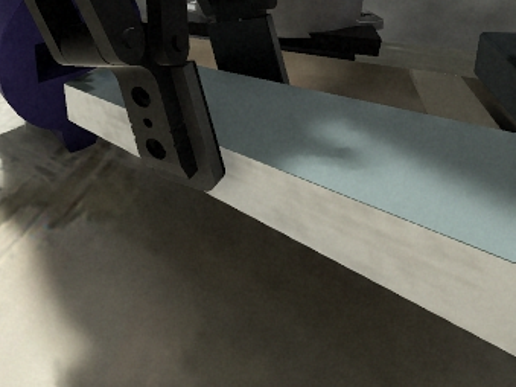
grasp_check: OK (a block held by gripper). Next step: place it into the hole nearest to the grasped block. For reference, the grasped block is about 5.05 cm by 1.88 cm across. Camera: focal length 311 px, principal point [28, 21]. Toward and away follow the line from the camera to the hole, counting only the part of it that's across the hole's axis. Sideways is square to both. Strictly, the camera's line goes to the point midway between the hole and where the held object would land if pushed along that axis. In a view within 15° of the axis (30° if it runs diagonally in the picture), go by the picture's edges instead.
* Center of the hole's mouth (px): [78, 52]
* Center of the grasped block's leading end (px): [102, 83]
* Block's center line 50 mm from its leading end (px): [202, 117]
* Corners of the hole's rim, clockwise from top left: [34, 44], [115, 24], [116, 59], [38, 83]
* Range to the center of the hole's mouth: 18.4 cm
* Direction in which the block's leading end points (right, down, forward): [-0.58, -0.10, 0.81]
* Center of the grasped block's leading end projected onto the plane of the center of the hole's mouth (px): [75, 66]
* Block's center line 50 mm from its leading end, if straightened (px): [185, 135]
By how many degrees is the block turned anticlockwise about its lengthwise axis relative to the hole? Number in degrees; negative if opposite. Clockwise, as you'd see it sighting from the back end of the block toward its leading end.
1
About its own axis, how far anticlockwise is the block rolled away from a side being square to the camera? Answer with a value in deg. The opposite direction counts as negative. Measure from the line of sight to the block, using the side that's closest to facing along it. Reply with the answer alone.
33
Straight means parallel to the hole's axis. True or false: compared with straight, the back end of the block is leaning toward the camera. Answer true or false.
false
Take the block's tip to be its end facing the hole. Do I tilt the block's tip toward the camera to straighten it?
No.
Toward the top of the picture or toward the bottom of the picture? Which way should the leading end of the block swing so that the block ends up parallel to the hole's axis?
Up
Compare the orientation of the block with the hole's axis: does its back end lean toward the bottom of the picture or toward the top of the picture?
Up
